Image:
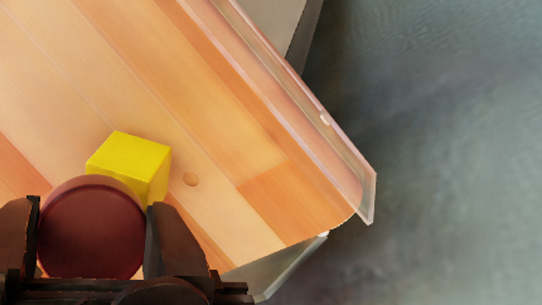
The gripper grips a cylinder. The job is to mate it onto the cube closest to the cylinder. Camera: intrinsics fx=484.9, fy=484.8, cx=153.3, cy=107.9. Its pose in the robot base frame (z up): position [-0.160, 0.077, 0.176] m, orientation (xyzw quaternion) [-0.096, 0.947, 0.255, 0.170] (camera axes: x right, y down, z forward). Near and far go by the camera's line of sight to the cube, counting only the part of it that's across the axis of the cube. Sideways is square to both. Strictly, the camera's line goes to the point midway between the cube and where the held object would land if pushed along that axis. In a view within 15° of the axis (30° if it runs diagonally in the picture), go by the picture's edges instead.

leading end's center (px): (92, 224)
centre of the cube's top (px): (114, 199)
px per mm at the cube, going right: 2.3
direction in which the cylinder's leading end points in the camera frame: [-0.12, -0.13, 0.98]
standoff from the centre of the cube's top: 20.0 mm
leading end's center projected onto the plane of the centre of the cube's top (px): (114, 194)
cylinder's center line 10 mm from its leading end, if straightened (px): (80, 241)
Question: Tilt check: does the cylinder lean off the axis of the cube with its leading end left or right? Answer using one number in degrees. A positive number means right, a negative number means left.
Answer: -12
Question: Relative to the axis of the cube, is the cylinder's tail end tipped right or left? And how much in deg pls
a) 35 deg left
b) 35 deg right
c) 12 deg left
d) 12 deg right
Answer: d
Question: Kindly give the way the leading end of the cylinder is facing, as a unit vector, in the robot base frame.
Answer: [0.41, 0.41, -0.82]
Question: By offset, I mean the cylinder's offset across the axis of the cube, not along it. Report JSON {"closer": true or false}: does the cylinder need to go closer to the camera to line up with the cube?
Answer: {"closer": false}
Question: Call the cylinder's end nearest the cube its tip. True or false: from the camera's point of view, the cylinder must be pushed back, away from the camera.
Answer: True
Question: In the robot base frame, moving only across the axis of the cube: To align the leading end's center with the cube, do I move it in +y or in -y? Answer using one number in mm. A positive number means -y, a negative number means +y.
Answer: -2.6
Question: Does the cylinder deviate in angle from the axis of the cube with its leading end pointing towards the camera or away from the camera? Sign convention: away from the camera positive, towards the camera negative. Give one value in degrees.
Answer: 33
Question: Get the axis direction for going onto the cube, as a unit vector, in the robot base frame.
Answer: [0.00, 0.00, -1.00]
